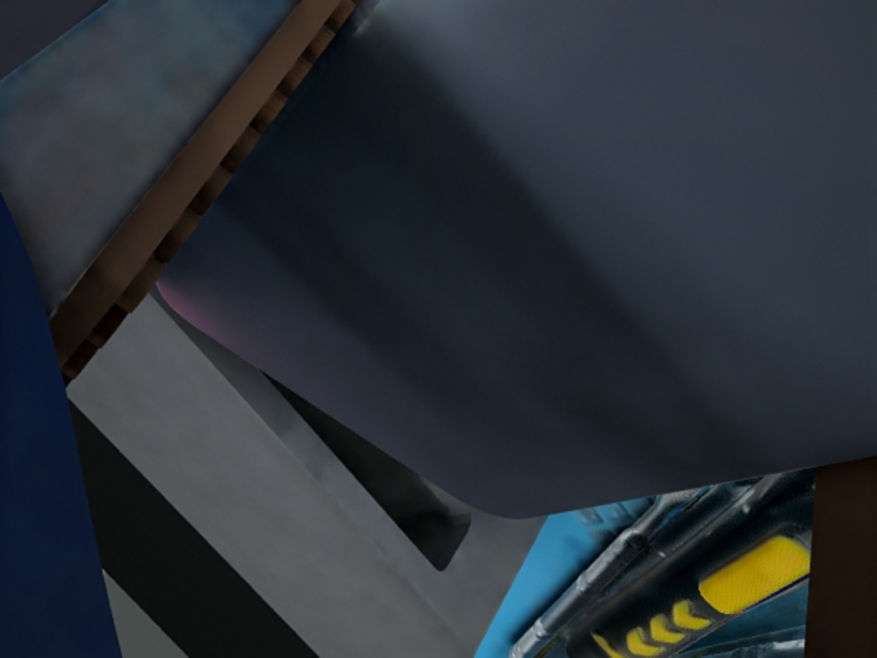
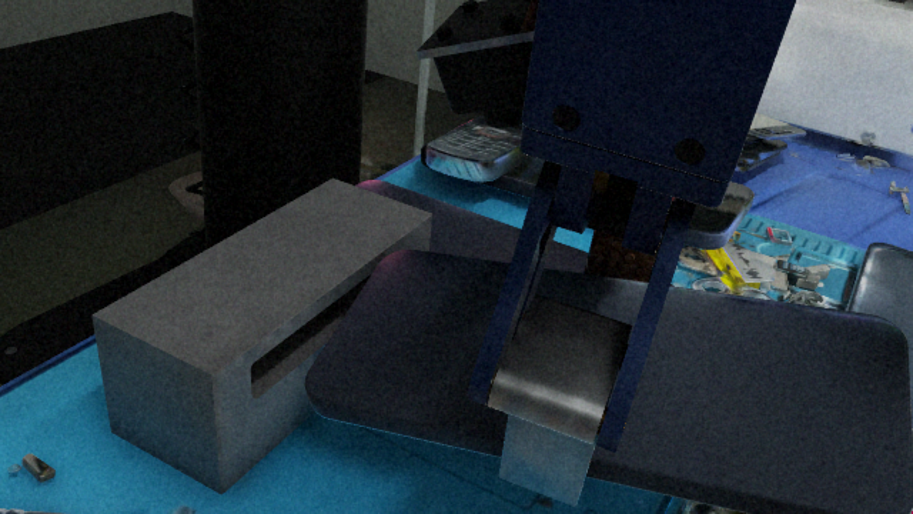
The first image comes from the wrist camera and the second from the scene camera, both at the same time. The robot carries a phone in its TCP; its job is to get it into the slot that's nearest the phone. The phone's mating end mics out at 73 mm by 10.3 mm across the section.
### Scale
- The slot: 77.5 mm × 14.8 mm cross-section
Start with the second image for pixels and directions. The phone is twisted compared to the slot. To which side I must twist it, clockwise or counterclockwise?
Clockwise
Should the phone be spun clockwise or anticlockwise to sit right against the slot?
clockwise
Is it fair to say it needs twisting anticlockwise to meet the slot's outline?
No
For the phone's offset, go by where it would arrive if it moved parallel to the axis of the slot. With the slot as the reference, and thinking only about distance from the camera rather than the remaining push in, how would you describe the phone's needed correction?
Further from the camera
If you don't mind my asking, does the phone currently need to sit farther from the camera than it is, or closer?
farther
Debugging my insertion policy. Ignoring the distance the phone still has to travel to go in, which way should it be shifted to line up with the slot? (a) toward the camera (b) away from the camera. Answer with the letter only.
b
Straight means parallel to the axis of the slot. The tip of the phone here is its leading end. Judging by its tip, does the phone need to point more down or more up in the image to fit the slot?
up
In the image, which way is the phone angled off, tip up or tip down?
Tip down
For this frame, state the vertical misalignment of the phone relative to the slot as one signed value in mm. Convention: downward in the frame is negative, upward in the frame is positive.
+3 mm
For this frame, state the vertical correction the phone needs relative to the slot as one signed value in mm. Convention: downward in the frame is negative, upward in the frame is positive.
-3 mm
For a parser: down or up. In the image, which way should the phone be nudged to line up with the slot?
down
